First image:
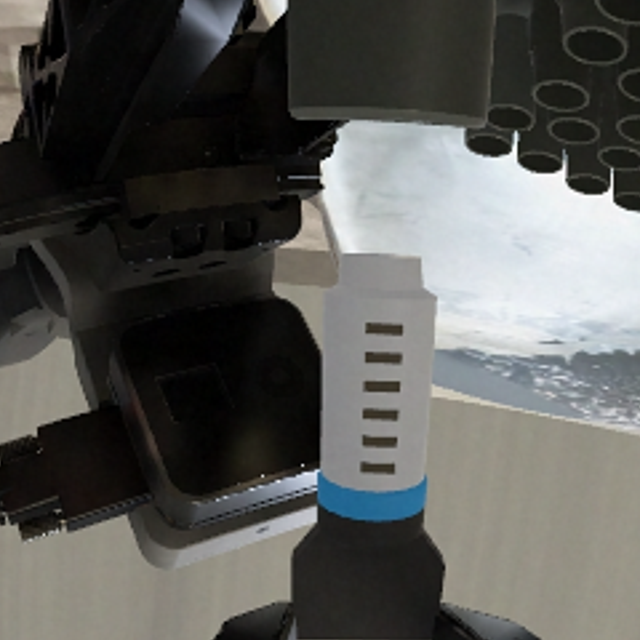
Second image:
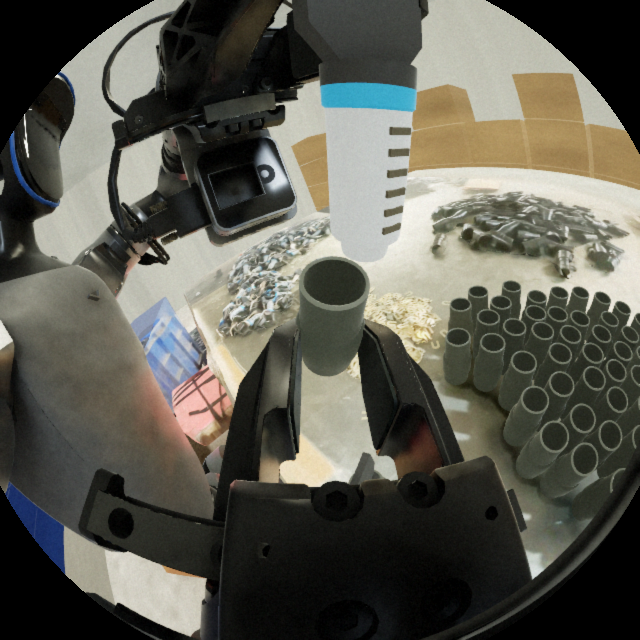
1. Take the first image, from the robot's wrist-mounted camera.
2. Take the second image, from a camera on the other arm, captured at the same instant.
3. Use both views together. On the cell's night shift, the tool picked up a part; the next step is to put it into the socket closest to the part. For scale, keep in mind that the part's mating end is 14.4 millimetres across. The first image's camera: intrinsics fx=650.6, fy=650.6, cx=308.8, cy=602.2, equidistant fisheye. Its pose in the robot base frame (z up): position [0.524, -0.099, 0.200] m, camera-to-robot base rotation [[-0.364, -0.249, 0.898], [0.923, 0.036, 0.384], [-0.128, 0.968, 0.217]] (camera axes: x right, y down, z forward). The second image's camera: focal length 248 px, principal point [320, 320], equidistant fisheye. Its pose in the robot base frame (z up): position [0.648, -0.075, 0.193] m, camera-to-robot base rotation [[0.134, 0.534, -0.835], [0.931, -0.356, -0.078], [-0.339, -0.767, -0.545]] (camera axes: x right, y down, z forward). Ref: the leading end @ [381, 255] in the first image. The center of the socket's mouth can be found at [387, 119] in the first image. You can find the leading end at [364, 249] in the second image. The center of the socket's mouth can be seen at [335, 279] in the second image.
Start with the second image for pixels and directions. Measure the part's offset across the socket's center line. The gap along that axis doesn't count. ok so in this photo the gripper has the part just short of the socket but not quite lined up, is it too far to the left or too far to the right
too far to the right
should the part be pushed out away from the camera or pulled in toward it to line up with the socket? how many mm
pushed out away from the camera, 5.7 mm
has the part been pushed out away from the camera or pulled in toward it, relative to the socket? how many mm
pulled in toward the camera, 5.7 mm
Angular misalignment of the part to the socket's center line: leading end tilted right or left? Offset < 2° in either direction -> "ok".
Right
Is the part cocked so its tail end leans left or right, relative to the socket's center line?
Left
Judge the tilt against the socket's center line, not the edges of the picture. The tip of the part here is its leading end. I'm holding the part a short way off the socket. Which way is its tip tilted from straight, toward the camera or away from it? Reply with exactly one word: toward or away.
toward
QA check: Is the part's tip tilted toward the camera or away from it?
The tip is tilted 6° toward the camera.
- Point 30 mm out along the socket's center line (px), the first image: [378, 366]
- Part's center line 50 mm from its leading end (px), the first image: [366, 592]
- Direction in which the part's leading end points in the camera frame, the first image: [0.00, -0.84, -0.55]
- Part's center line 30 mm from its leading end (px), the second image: [368, 107]
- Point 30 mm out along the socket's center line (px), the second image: [345, 183]
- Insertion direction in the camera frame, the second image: [-0.03, 0.55, 0.84]
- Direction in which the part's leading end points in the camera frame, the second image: [0.06, 0.65, 0.76]
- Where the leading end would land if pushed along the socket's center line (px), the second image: [353, 297]
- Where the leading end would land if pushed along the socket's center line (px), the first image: [385, 120]
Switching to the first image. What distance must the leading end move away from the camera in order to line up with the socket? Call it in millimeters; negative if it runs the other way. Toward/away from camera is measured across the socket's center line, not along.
-8.3
